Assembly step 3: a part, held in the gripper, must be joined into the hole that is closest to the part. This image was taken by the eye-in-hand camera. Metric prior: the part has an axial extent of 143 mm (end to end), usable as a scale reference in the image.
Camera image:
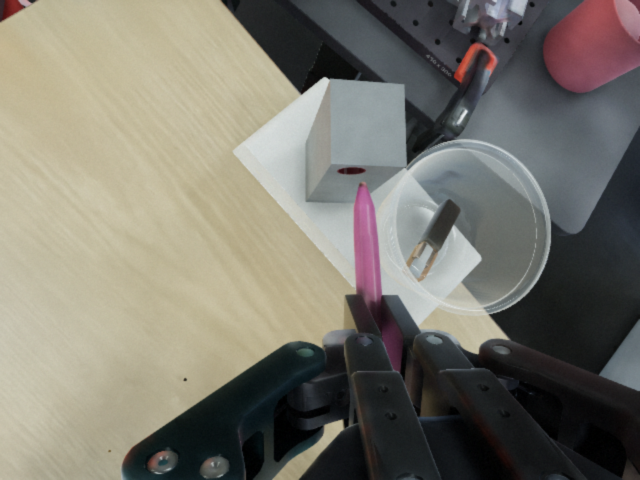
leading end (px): [362, 182]
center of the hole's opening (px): [351, 171]
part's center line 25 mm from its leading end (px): [365, 231]
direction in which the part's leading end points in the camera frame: [-0.01, -0.93, 0.36]
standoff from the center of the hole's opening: 5.7 mm
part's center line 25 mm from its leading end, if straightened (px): [363, 235]
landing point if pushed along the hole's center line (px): [362, 170]

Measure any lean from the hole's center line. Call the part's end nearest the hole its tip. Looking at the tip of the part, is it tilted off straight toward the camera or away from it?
Away

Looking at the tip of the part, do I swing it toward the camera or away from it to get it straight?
Toward

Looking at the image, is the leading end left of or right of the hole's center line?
right

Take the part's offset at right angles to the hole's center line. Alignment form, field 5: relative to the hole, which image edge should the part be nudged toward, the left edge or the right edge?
Left edge

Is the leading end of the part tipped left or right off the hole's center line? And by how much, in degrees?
2 deg left

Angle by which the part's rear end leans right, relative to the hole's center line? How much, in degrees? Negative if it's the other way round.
+2
